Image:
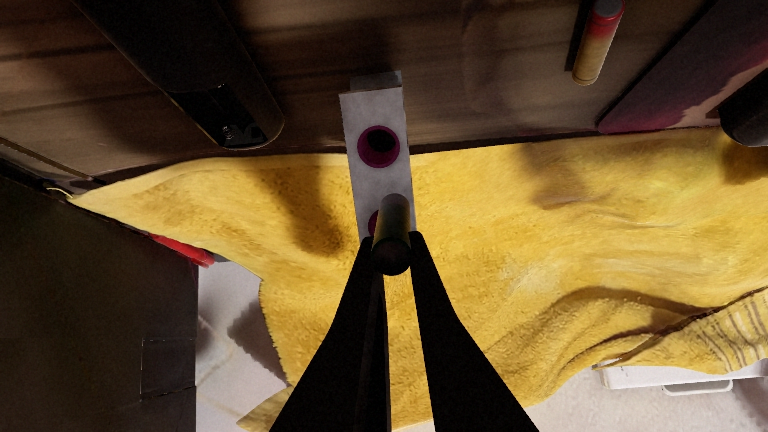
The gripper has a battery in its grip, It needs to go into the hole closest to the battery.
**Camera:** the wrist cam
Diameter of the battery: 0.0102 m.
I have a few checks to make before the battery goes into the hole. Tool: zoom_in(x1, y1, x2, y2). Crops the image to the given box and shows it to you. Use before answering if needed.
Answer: zoom_in(330, 160, 450, 280)
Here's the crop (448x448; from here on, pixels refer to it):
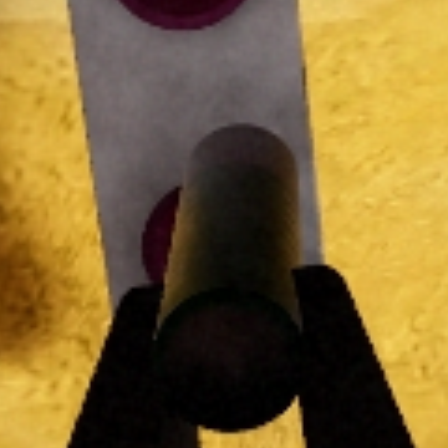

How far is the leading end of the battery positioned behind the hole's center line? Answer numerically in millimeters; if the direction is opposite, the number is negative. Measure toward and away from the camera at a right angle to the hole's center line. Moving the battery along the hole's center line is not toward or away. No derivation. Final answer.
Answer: -8.9

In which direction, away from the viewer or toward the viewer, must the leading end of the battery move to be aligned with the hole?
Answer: Away

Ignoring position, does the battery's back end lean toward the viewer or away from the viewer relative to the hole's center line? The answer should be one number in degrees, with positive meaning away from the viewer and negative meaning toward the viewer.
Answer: 1

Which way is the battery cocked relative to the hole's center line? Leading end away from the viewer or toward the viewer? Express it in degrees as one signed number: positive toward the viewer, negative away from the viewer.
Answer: 1

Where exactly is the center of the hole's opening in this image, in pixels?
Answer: (217, 249)

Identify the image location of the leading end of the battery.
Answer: (241, 176)

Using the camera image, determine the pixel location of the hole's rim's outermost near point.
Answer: (222, 189)

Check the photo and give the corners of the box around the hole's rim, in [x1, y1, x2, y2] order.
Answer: [154, 189, 279, 308]

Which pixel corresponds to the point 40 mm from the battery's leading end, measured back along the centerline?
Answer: (230, 346)

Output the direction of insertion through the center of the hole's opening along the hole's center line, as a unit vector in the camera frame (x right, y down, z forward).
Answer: [0.04, -0.29, 0.96]

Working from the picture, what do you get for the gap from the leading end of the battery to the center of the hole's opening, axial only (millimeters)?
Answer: 5.3 mm

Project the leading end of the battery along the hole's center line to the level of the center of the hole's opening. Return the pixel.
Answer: (242, 160)
